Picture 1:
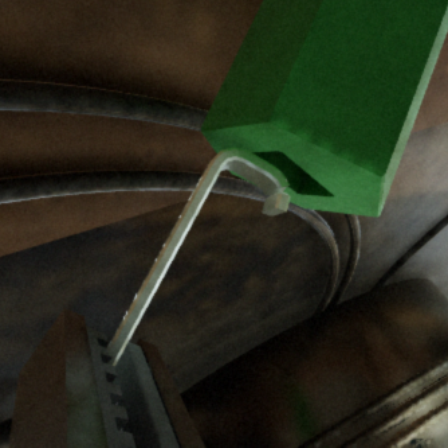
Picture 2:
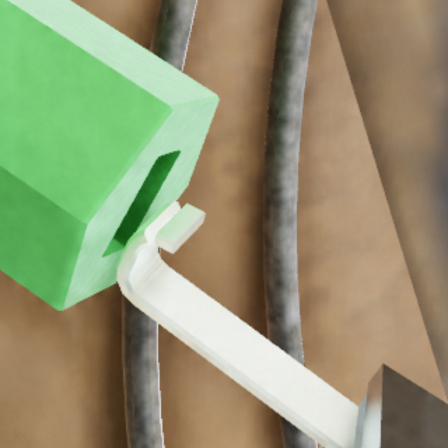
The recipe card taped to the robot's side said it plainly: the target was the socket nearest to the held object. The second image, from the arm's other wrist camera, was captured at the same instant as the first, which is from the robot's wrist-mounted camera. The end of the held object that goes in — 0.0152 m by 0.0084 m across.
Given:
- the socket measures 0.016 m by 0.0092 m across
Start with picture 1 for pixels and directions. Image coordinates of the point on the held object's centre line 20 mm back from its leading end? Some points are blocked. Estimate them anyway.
(204, 265)
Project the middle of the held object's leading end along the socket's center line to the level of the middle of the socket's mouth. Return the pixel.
(258, 159)
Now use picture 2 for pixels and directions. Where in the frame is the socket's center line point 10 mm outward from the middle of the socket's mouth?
(203, 244)
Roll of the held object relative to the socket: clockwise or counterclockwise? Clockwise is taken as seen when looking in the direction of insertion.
Counterclockwise
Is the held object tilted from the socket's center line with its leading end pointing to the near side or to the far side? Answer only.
Near side
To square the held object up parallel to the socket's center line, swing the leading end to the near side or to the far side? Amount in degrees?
3° to the far side
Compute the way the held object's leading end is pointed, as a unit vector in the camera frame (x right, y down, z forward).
[-0.79, -0.58, 0.18]
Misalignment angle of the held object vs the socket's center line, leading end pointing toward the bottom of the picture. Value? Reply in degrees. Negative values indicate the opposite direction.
-2
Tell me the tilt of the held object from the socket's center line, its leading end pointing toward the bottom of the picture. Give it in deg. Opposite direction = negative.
-2
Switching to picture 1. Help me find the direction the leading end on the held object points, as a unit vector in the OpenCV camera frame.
[0.46, -0.87, 0.19]
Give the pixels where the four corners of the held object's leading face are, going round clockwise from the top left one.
(232, 140), (294, 176), (278, 185), (222, 153)
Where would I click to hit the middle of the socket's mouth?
(290, 175)
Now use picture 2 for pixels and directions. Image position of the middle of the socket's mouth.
(142, 203)
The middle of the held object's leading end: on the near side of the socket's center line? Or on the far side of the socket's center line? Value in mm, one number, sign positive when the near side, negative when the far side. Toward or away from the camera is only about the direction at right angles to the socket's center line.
-5
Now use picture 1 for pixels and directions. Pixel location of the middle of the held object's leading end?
(256, 164)
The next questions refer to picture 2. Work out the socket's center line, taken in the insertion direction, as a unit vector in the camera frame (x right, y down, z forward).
[-0.80, -0.55, 0.23]
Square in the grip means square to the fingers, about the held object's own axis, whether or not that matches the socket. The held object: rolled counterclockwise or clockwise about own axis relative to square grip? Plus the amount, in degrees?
24° counterclockwise
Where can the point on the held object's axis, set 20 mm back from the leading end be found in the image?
(256, 324)
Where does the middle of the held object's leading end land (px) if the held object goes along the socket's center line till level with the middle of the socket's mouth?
(132, 233)
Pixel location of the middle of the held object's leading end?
(137, 236)
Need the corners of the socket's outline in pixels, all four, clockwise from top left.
(157, 156), (182, 148), (127, 246), (100, 258)
